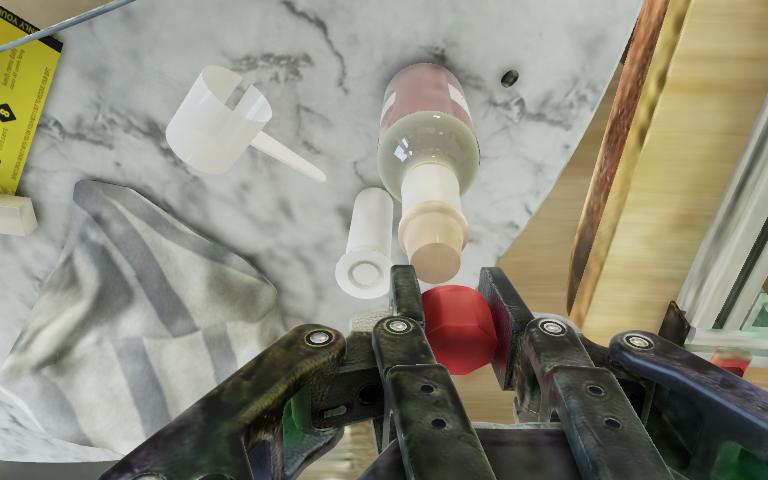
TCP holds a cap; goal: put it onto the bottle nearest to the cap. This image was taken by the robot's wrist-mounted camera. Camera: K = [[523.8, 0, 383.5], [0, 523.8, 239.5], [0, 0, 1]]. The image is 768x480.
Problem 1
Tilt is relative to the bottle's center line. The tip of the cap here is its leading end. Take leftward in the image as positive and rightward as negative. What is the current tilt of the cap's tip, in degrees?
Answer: 3°
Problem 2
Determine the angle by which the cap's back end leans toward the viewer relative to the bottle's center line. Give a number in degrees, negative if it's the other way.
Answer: -9
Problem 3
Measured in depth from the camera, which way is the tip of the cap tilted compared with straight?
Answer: Toward the camera
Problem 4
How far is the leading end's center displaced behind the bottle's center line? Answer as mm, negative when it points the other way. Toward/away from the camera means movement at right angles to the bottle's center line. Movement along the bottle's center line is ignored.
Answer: -1
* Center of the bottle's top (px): (435, 264)
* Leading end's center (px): (448, 311)
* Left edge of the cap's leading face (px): (408, 316)
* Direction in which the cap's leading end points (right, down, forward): [-0.03, -0.66, 0.75]
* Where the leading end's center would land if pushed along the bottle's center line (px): (443, 262)
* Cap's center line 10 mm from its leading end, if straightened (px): (450, 334)
